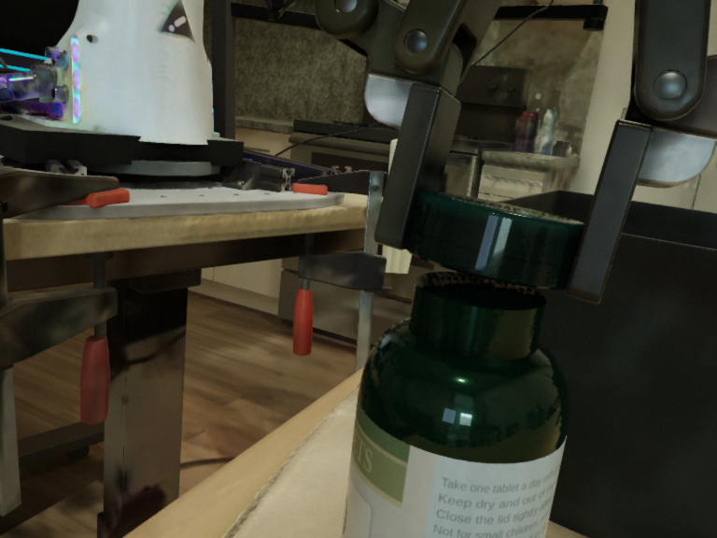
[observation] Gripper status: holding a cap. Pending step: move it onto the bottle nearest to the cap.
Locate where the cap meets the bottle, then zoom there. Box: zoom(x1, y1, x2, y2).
zoom(310, 120, 610, 420)
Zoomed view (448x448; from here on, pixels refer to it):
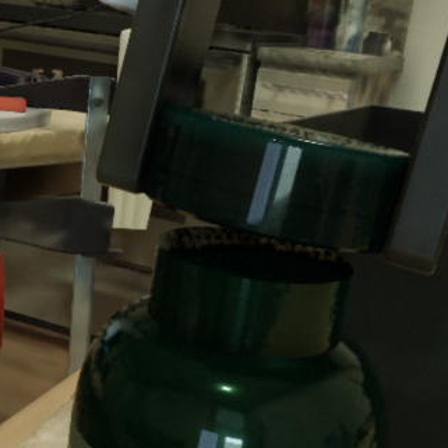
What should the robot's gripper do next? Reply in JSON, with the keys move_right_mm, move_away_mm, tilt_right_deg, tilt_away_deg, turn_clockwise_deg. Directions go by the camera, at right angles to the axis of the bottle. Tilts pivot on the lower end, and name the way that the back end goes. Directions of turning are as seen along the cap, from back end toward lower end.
{"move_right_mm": -1.0, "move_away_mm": -1.3, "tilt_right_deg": -4, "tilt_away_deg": -4, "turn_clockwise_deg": 0}
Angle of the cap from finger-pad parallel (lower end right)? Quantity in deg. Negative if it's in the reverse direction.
+2
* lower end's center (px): [266, 218]
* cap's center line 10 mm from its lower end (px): [281, 155]
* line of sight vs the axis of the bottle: 76 deg
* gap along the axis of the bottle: 5.5 mm
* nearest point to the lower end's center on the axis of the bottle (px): [259, 218]
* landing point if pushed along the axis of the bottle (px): [260, 251]
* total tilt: 6 deg
